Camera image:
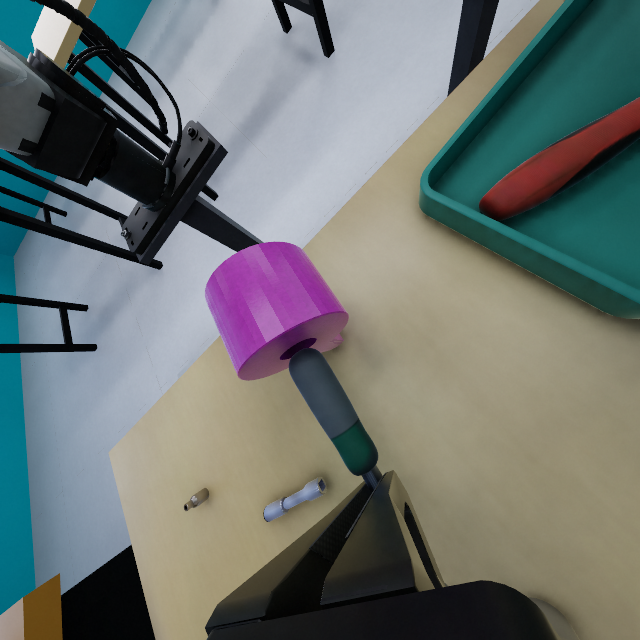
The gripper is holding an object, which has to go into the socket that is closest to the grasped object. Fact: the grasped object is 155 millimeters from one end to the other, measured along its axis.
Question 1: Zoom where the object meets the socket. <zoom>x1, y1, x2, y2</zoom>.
<zoom>200, 310, 420, 530</zoom>
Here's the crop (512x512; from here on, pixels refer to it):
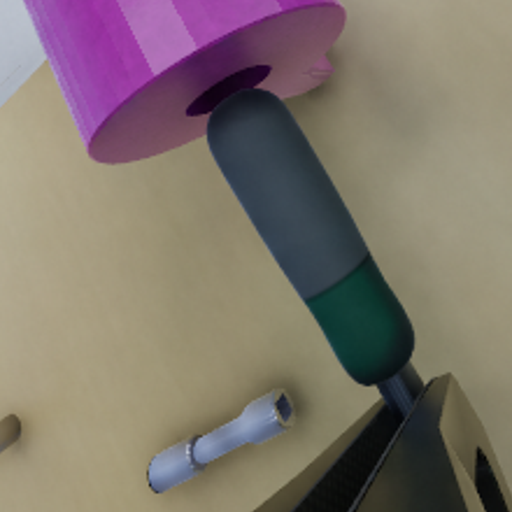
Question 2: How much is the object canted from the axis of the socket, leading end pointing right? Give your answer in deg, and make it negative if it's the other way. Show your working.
Leading end at (231, 97)
50 mm back along its center line: (338, 282)
If it were straight, that would be at (336, 284)
The difference has a component of 3.2 px right
At about 4.47 px/mm, that's 3.2 / 4.47 = 0.7 mm
Its back end leans asin(0.7 / 50) = 1° that way, so its leading end points left
Answer: -1
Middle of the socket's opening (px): (229, 90)
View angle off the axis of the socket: 75 degrees
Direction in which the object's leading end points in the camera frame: [-0.52, -0.80, 0.30]
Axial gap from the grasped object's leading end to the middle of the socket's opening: 2.1 mm
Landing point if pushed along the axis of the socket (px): (227, 90)
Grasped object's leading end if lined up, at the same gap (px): (233, 97)
